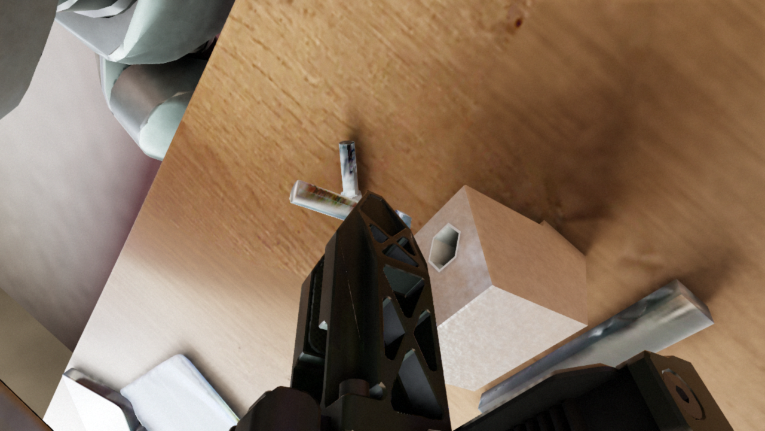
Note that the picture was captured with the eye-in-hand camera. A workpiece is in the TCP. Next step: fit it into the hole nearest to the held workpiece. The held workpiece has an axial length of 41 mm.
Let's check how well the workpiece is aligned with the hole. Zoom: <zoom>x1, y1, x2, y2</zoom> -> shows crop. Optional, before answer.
<zoom>280, 130, 540, 390</zoom>
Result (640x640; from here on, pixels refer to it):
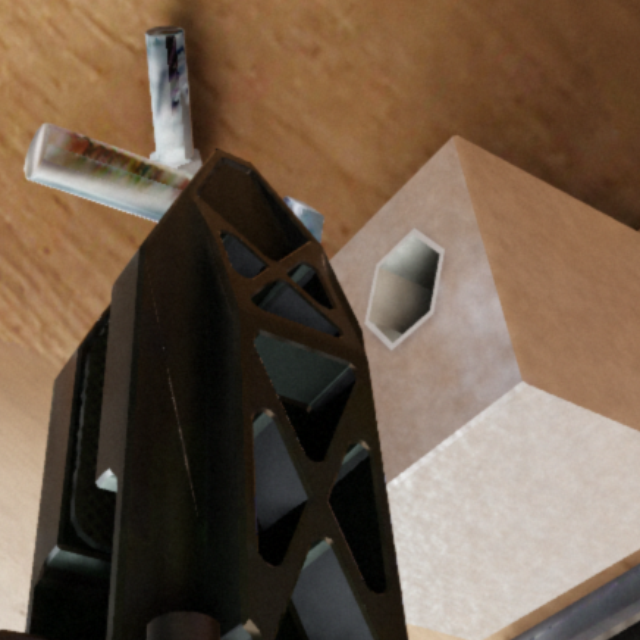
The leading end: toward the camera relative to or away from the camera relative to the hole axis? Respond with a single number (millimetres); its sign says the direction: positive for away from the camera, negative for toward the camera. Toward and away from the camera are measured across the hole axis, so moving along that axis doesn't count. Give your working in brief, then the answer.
Leading end at [302, 242], hole at [403, 287]
Gap along the axis ≈ 19.8 mm
Pushed straight in, it lands at [409, 290]
Its miss has a component of 7.1 px toward the camera
Scale that way ≈ 3.69 px/mm
Offset = 7.1 / 3.69 = 1.9 mm
Final answer: -1.9
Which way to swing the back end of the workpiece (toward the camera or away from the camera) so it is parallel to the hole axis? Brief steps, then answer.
If it were straight, the workpiece would be seen about 63° from end-on
It's seen about 58° from end-on
Its back end leans 63 - 58 = 5° toward the camera, so its leading end points away from the camera
Final answer: Away
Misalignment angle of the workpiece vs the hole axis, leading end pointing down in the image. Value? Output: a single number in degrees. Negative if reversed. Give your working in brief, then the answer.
Leading end at [302, 242]
30 mm back along its center line: [113, 176]
If it were straight, that would be at [114, 158]
The difference has a component of 16.3 px down in the image
At about 7.75 px/mm, that's 16.3 / 7.75 = 2.1 mm
Its back end leans asin(2.1 / 30) = 4° that way, so its leading end points up in the image
Final answer: -4
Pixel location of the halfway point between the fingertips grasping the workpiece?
[215, 196]
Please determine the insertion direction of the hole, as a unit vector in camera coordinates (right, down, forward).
[0.84, 0.37, 0.40]
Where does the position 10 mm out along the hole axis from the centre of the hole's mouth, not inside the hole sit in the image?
[350, 264]
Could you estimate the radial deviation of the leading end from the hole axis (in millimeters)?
1.9 mm
